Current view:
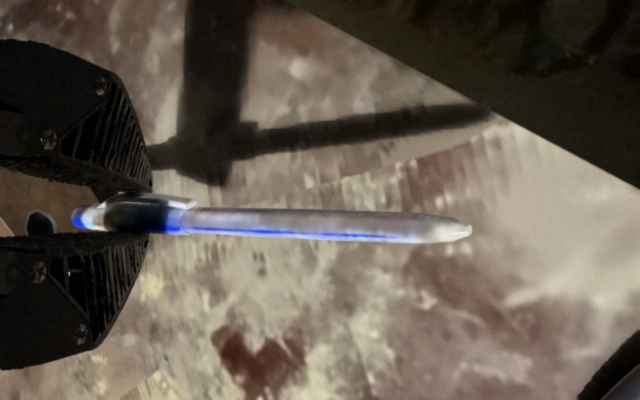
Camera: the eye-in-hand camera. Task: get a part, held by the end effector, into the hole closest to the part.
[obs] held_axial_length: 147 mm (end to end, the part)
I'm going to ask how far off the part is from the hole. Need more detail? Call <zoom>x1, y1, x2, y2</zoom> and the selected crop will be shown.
<zoom>0, 100, 200, 300</zoom>
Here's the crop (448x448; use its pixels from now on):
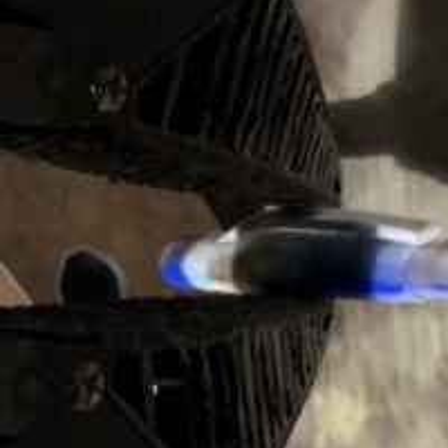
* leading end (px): (180, 259)
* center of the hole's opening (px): (92, 285)
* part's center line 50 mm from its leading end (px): (383, 268)
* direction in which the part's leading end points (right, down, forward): [-0.79, -0.01, 0.61]
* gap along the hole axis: 0.0190 m
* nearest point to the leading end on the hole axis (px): (164, 257)

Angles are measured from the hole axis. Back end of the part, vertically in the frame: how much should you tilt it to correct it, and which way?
12.6°, up

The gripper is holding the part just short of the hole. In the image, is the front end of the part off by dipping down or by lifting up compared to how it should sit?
up

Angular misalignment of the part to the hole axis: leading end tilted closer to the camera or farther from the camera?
farther

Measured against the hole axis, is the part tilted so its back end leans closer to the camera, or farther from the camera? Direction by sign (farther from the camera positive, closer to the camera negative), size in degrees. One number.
-10.6

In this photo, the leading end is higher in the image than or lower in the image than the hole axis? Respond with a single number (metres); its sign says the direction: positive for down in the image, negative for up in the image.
0.0012

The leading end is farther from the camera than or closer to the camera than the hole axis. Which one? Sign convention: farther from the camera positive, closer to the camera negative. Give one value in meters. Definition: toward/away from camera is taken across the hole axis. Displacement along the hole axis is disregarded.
0.0026

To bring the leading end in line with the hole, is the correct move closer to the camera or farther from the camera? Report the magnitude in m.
closer, 0.0026 m
